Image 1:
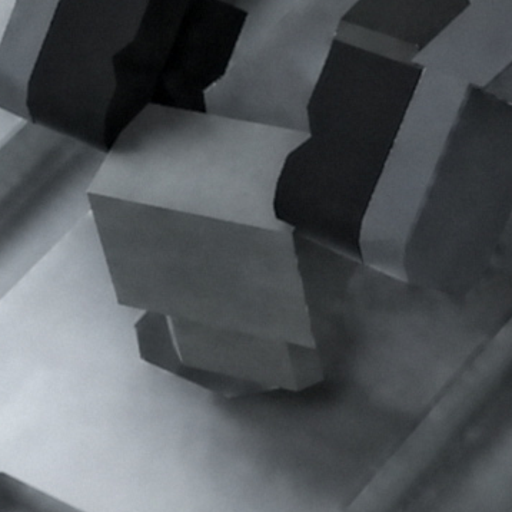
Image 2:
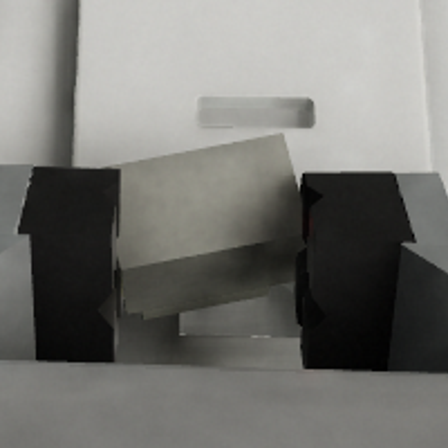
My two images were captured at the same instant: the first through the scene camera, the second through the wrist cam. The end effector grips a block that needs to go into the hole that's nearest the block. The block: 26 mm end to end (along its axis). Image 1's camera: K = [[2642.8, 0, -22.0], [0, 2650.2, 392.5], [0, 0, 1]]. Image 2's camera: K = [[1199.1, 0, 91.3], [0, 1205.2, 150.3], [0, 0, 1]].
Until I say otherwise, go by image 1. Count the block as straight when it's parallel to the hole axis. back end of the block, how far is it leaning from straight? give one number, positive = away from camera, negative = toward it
-3°
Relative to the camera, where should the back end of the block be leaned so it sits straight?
Away from the camera
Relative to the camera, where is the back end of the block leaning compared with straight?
Toward the camera
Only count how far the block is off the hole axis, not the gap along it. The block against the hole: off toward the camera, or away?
toward the camera
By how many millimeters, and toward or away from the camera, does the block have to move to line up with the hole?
5.9 mm away from the camera.
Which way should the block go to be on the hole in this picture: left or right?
left
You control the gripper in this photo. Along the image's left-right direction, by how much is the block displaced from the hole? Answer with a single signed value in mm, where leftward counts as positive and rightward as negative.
-4.1 mm
